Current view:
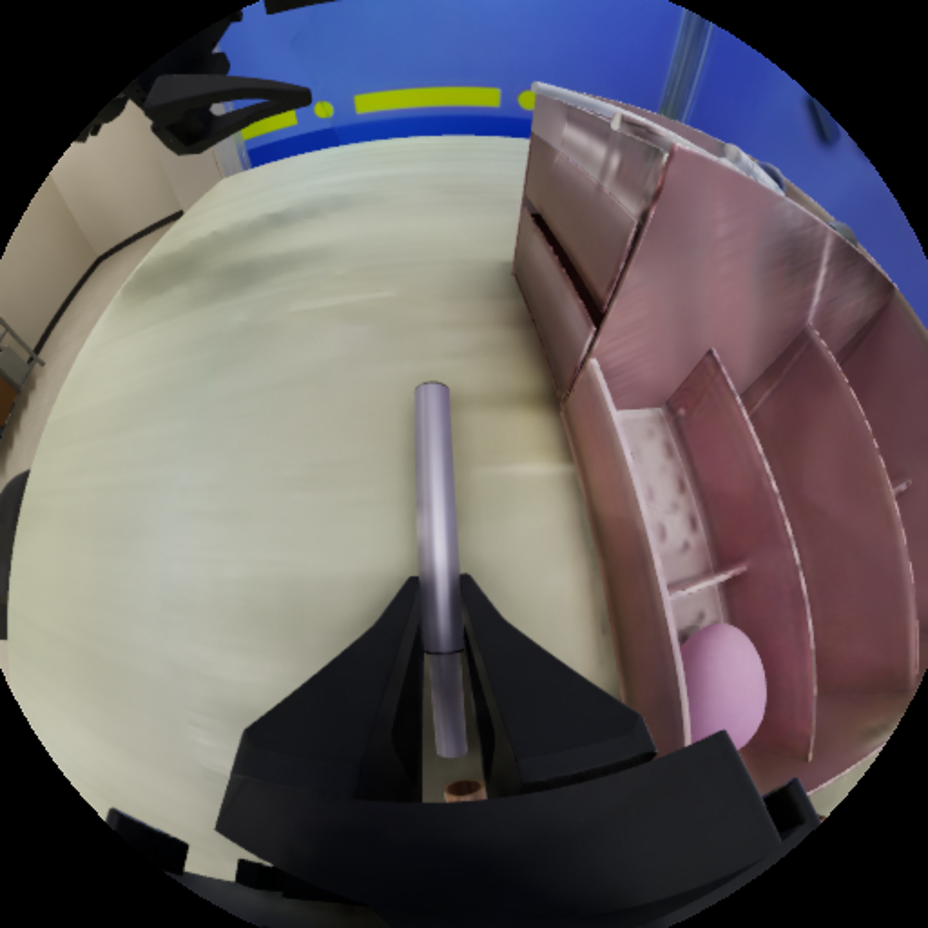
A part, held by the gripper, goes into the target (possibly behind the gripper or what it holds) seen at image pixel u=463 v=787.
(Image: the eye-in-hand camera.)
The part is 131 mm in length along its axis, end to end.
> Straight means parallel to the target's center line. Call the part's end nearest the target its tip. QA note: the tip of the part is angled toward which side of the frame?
Left
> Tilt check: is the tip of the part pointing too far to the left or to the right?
left
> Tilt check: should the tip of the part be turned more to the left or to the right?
right
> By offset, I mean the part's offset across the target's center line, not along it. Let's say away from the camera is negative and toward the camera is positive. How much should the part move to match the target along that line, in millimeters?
+3.2 mm
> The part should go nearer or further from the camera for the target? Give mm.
Nearer, 3.2 mm.
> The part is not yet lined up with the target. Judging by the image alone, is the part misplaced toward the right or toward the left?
Toward the left
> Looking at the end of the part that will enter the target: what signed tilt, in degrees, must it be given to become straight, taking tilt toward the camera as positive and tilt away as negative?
4°
